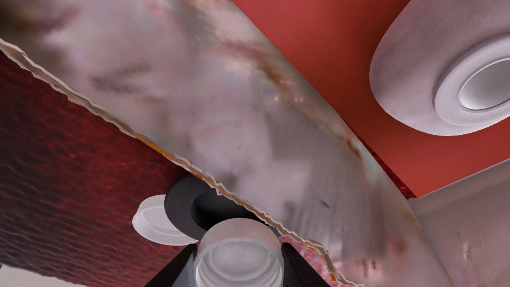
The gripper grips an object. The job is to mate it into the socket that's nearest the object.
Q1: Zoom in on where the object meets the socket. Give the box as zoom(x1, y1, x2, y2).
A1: zoom(140, 97, 330, 287)
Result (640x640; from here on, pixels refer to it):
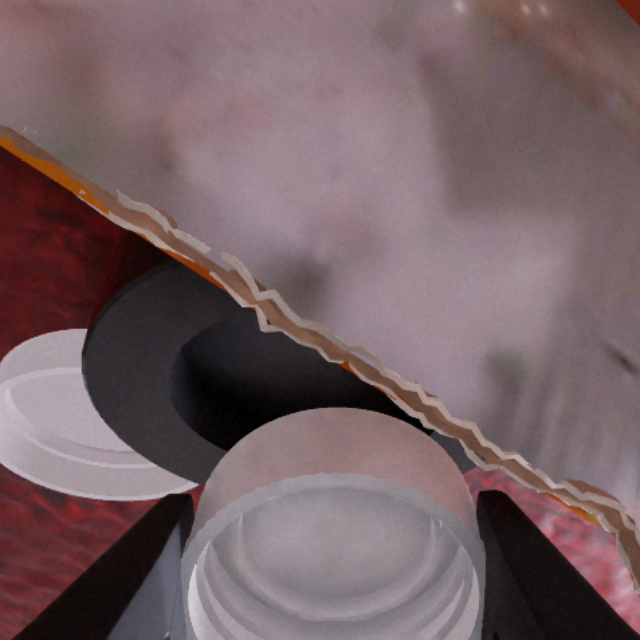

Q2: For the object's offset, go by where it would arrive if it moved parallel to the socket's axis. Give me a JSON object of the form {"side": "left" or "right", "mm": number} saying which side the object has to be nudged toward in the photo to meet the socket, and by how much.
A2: {"side": "left", "mm": 4.4}

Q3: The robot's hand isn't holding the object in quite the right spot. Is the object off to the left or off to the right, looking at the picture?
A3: It's off to the right.

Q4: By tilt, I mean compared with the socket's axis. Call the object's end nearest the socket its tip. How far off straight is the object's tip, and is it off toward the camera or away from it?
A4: 22°, away from the camera

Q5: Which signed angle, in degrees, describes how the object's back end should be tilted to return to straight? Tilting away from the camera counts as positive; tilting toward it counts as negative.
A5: +22°

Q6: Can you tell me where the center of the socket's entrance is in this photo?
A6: (310,395)

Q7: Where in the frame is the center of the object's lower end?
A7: (337,515)

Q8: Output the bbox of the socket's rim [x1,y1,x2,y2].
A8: [167, 306, 451, 468]

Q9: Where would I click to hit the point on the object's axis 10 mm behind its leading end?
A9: (335,578)

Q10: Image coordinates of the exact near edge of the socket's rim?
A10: (314,305)

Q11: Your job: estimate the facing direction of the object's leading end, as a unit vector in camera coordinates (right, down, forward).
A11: [-0.03, -0.34, 0.94]

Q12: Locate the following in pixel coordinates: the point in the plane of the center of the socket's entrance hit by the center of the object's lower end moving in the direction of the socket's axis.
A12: (342,397)

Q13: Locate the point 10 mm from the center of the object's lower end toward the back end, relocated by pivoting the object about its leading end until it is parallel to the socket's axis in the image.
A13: (333,598)

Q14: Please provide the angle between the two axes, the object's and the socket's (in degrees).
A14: 22
